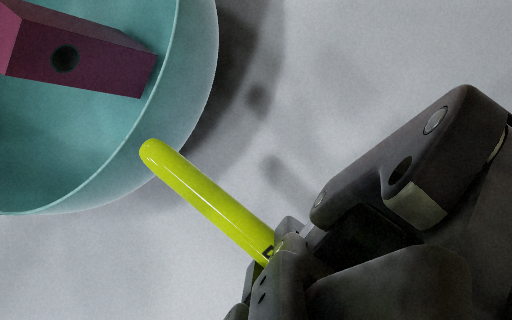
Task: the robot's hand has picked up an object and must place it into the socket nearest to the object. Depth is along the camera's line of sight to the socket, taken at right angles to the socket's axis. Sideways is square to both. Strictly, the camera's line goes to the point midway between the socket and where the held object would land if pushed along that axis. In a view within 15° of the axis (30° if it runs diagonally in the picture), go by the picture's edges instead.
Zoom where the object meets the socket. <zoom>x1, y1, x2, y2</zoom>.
<zoom>0, 0, 270, 270</zoom>
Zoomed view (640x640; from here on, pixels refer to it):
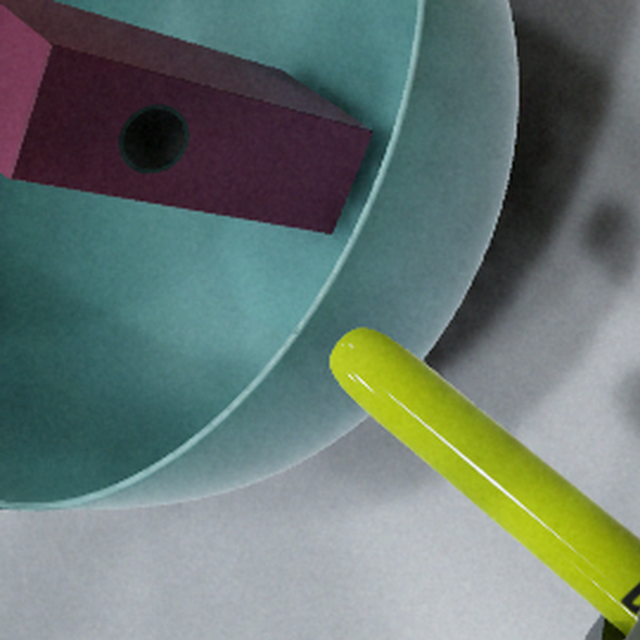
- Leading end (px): (346, 346)
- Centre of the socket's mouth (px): (154, 139)
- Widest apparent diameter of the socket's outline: 65 px
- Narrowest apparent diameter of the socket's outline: 57 px
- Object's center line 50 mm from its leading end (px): (580, 540)
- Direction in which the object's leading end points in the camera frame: [-0.76, -0.58, 0.30]
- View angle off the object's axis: 62 degrees
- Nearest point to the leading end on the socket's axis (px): (395, 338)
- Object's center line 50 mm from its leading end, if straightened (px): (550, 522)
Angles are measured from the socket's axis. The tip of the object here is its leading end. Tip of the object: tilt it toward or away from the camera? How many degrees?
Away, 15°
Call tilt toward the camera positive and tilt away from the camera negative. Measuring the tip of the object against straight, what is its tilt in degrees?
+15°
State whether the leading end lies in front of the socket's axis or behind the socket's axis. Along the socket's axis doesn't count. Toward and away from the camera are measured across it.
In front
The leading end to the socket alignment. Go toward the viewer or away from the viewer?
Away
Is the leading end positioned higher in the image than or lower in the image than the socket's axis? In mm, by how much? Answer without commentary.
Lower, 6.2 mm
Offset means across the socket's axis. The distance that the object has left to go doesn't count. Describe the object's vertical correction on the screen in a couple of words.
Move it up
